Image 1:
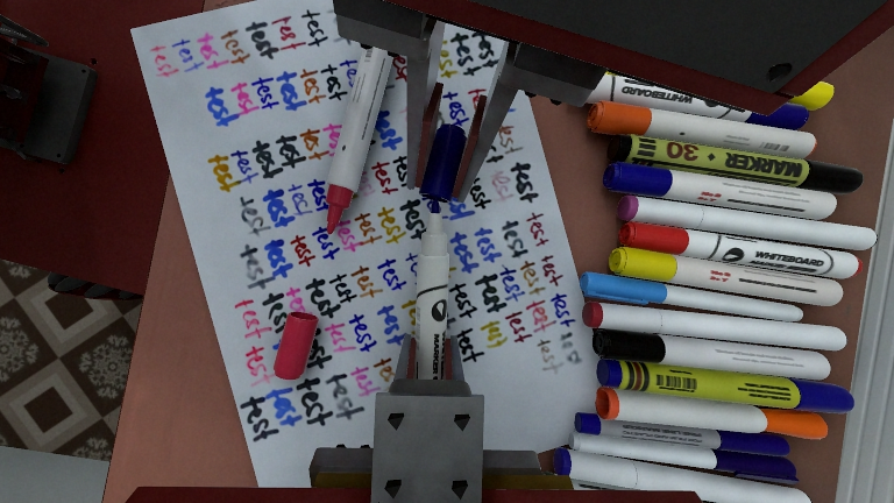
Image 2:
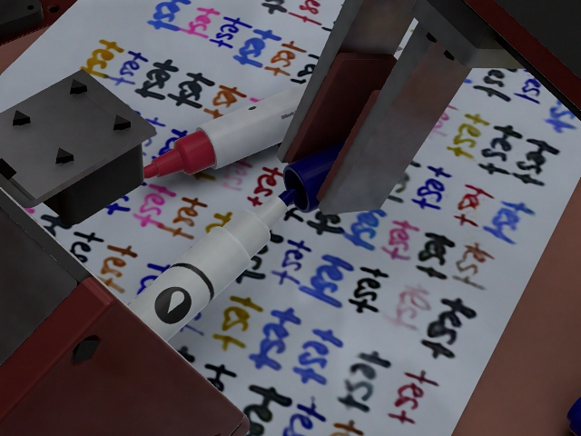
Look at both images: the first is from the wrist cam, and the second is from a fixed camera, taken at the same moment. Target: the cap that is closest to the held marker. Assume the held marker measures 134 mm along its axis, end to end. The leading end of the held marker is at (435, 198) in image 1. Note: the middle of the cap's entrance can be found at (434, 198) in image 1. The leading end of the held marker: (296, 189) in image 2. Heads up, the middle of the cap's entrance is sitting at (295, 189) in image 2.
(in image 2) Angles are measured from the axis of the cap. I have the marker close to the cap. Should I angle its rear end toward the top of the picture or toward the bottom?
Top
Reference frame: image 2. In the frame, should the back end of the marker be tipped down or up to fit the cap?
up
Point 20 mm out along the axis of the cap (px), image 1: (424, 238)
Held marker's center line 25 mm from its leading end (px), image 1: (433, 249)
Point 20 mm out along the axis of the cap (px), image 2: (240, 214)
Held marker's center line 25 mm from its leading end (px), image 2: (238, 241)
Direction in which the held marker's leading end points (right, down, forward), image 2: [0.71, -0.64, 0.31]
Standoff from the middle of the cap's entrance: 0 mm
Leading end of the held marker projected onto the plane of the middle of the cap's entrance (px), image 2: (297, 189)
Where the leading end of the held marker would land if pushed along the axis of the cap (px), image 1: (435, 198)
